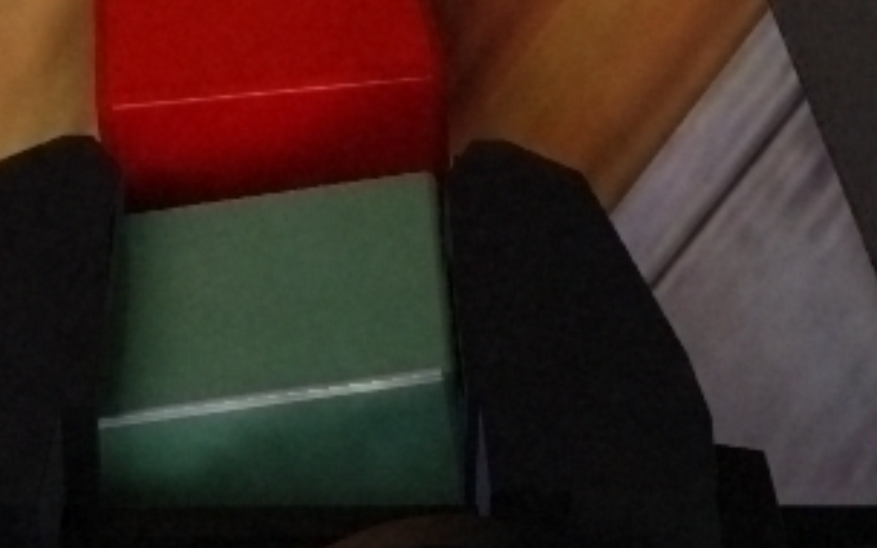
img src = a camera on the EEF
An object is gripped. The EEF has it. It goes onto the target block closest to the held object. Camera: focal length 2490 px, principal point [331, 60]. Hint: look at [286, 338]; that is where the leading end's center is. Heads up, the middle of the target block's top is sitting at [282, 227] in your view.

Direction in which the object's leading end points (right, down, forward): [-0.02, -0.48, 0.88]
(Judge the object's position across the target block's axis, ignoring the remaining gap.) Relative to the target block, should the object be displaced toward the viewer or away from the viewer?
Toward the viewer
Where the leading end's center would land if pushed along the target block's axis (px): [277, 265]
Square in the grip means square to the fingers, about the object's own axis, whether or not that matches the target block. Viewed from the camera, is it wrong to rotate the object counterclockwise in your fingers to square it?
Yes
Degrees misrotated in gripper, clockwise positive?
-9°
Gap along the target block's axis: 10.6 mm
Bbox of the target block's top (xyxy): [93, 67, 457, 377]
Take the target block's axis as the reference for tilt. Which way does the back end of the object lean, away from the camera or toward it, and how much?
Toward the camera, 3 degrees.
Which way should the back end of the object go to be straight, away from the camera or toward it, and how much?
Away from the camera, 3 degrees.
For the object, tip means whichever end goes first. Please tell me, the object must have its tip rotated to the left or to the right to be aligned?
To the left.
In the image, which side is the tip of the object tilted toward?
Right
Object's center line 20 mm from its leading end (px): [286, 486]
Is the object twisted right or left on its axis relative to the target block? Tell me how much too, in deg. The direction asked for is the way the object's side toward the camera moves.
Left, 6°
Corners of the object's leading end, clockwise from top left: [81, 218], [433, 166], [480, 451], [150, 496]
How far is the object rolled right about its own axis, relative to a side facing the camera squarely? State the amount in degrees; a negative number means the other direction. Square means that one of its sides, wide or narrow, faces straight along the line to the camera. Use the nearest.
-10
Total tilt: 5°
